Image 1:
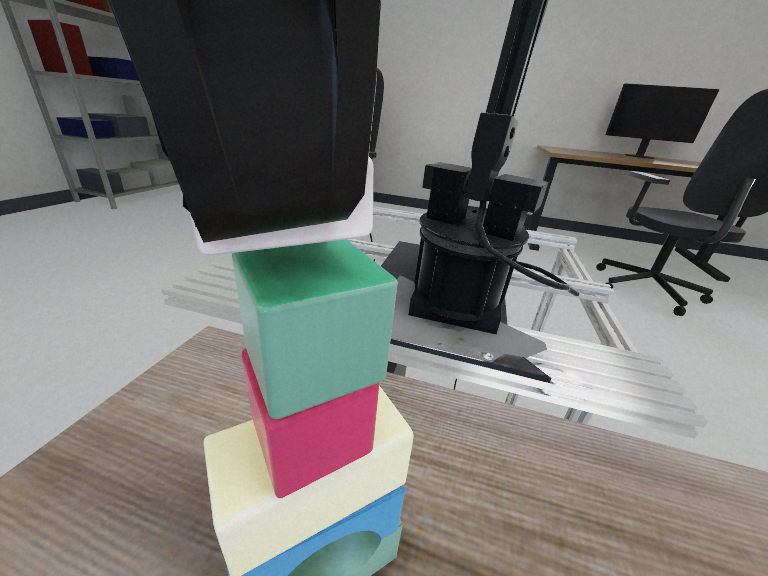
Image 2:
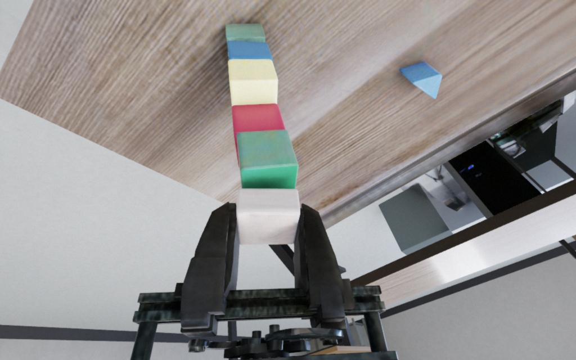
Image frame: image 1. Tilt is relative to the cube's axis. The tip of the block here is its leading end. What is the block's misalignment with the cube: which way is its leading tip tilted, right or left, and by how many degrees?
Right, 2.0 degrees
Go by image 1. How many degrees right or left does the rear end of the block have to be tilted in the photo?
2.0° right.
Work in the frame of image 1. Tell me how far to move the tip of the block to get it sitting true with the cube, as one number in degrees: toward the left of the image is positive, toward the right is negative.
2.0°
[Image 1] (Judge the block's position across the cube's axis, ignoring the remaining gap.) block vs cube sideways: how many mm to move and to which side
6.6 mm, right
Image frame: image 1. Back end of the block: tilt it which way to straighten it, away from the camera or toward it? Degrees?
Toward the camera, 6.1°
